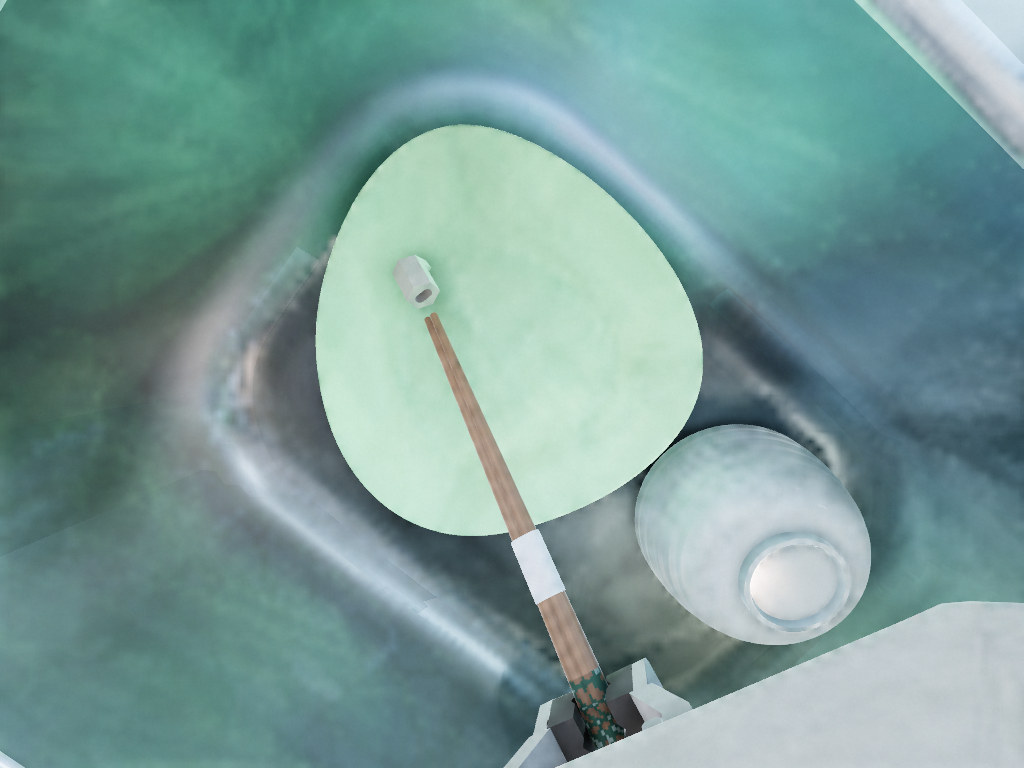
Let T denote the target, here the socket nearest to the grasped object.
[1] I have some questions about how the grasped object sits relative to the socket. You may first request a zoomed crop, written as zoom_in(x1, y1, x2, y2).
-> zoom_in(370, 270, 480, 380)
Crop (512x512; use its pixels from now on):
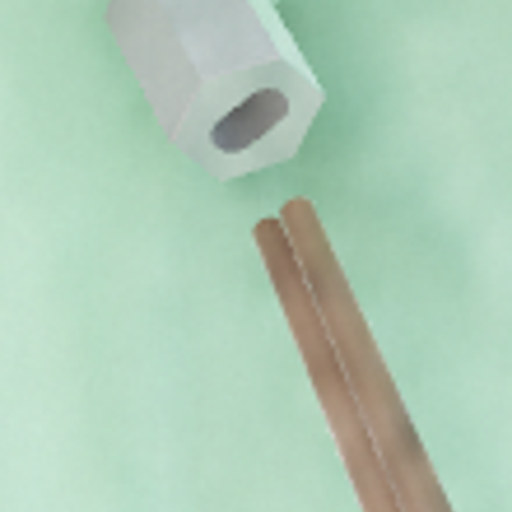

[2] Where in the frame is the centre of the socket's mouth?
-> (249, 121)

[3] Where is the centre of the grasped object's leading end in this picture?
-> (281, 216)

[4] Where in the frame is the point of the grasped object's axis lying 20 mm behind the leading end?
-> (339, 353)

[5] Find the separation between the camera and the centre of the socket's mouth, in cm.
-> 24.6 cm

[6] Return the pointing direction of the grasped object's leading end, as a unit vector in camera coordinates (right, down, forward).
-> [-0.39, -0.79, 0.47]

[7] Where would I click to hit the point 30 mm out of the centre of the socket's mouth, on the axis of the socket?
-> (352, 304)

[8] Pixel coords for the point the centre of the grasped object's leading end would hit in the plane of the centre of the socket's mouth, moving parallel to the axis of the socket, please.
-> (222, 110)

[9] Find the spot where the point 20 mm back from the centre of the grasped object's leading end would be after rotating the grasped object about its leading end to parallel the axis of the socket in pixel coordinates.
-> (353, 347)

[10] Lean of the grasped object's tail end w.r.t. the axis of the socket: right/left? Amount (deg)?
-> 4 degrees left

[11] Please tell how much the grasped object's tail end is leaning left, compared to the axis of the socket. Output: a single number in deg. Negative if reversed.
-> +4

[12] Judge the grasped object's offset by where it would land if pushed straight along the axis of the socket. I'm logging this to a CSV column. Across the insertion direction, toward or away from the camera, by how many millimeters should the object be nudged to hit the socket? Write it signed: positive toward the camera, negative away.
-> -3.6
